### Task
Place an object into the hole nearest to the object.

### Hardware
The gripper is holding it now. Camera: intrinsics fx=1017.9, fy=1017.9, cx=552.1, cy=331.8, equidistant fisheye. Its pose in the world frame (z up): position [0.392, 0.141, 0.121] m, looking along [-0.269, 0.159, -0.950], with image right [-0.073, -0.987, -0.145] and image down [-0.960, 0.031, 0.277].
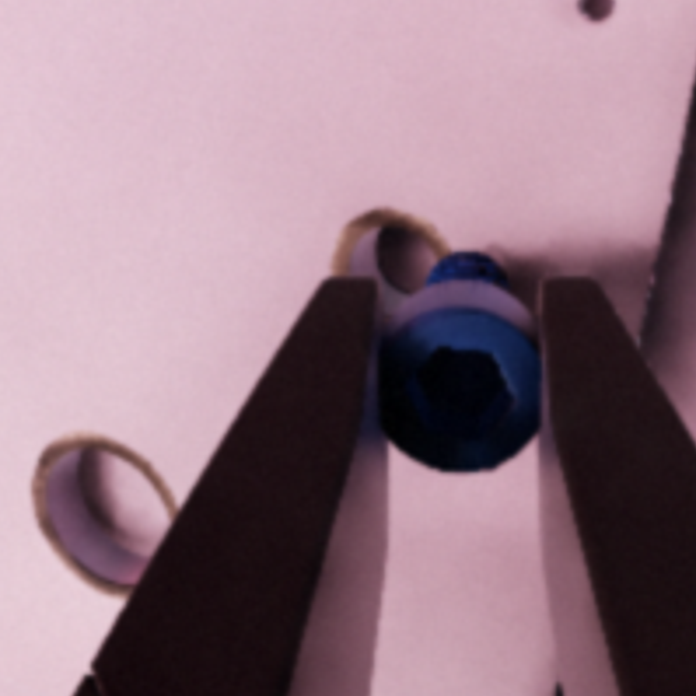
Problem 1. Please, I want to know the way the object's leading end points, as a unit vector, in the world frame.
[0.03, 0.20, -0.98]

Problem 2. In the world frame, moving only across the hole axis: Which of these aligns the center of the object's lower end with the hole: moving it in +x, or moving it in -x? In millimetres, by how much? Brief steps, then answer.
Move right ≈ -7.8 mm, along [-0.07, -1.00, 0.00]
Move down in the image ≈ -1.2 mm, along [-1.00, 0.07, 0.00]
x: -7.8 × -0.07 + -1.2 × -1.0 = 1.7 mm
Answer: 1.7 mm +x

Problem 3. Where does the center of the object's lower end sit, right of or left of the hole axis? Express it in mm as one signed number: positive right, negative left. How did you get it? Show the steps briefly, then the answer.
Leading end at (467, 290), hole at (392, 272)
Gap along the axis ≈ 1.4 mm
Pushed straight in, it lands at (471, 286)
Its miss has a component of 77.8 px right
Scale that way ≈ 9.92 px/mm
Offset = 77.8 / 9.92 = 7.8 mm
Answer: 7.8

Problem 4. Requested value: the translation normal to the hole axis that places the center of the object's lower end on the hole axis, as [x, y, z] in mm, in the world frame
[1.8, 7.7, 0.0]

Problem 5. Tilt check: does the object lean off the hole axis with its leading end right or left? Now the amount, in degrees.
12 deg left

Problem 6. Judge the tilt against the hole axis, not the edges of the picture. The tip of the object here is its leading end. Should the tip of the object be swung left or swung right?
It should be swung right.

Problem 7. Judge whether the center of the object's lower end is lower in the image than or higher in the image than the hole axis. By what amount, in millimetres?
1.2 mm lower

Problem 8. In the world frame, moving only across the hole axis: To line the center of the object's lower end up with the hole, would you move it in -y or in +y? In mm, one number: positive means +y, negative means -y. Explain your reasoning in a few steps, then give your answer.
Move right ≈ -7.8 mm, along [-0.07, -1.00, 0.00]
Move down in the image ≈ -1.2 mm, along [-1.00, 0.07, 0.00]
y: -7.8 × -1.0 + -1.2 × 0.07 = 7.7 mm
Answer: 7.7

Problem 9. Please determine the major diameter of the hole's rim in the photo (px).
95

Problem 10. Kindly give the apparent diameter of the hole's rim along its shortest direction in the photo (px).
88

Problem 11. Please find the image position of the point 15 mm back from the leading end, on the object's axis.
(463, 337)
